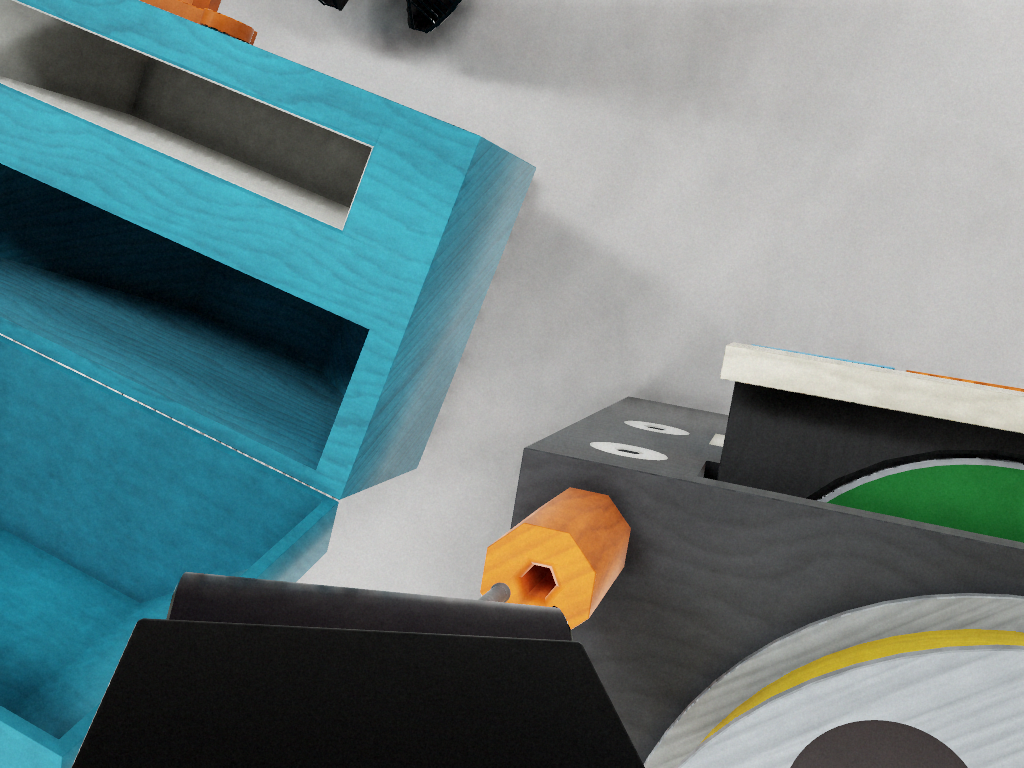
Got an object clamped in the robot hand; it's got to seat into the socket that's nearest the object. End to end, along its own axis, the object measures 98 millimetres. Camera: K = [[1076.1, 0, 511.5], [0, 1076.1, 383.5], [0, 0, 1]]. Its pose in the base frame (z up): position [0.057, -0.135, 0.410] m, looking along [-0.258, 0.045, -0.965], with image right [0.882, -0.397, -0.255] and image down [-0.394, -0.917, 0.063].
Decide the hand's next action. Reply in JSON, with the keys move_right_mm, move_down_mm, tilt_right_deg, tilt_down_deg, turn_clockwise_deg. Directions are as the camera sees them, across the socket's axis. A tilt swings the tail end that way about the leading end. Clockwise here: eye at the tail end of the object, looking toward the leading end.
{"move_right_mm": 0.3, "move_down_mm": 4.4, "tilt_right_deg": 3, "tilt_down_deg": -1, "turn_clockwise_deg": 0}
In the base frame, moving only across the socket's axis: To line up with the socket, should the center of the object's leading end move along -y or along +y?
-y
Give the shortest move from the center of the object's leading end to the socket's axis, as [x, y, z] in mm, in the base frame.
[-1.5, -4.2, 0.0]
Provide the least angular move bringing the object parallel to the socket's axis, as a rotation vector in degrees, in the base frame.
[1, 3, 0]
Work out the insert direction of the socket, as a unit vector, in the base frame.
[0.00, 0.00, -1.00]
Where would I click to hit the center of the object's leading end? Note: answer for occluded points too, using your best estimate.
[503, 590]
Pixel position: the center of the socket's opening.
[536, 583]
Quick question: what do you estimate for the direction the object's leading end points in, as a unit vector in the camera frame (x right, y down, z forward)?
[0.31, -0.08, 0.95]
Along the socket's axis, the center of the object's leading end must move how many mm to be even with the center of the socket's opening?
23.4 mm
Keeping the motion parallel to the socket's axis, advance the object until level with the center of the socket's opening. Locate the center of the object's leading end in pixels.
[535, 560]
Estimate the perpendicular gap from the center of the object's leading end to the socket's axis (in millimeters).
4.4 mm
